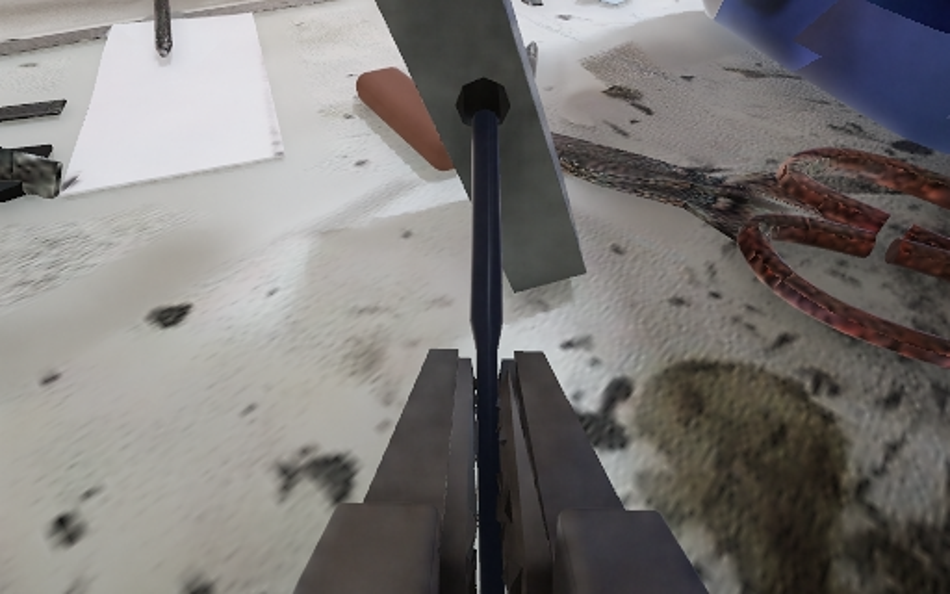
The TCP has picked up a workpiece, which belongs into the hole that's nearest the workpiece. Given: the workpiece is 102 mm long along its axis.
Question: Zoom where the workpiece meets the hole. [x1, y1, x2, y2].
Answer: [360, 0, 570, 210]
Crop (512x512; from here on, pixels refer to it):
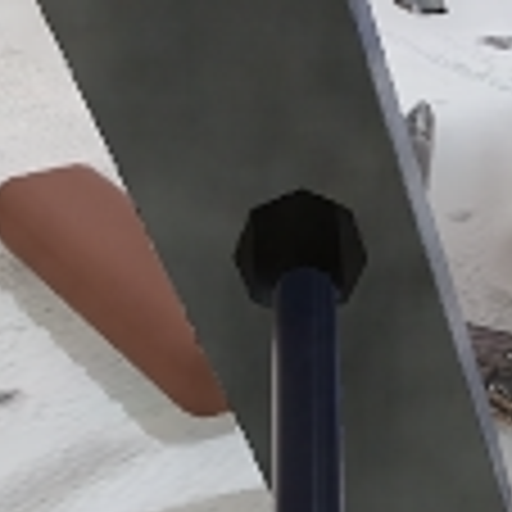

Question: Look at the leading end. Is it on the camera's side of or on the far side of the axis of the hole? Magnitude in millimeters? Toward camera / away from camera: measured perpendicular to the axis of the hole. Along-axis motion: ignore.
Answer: Far side, 1 mm

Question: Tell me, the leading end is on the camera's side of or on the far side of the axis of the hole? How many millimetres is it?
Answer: Far side, 1 mm

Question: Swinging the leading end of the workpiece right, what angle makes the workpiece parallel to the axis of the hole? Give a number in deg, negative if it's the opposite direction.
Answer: -1

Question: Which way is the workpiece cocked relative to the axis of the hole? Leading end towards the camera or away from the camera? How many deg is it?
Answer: Towards, 13 degrees

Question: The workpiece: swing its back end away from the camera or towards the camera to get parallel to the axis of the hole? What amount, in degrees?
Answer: Towards, 13 degrees

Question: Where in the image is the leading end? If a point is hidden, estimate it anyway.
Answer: [305, 292]

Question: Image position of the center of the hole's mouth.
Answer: [300, 257]

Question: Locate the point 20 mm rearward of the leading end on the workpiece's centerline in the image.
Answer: [308, 472]

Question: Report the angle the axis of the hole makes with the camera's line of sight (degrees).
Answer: 24 degrees

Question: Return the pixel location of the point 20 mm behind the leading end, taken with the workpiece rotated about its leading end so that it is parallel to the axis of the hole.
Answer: [311, 422]

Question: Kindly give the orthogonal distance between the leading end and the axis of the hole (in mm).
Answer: 1 mm

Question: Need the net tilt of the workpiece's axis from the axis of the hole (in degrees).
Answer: 13 degrees
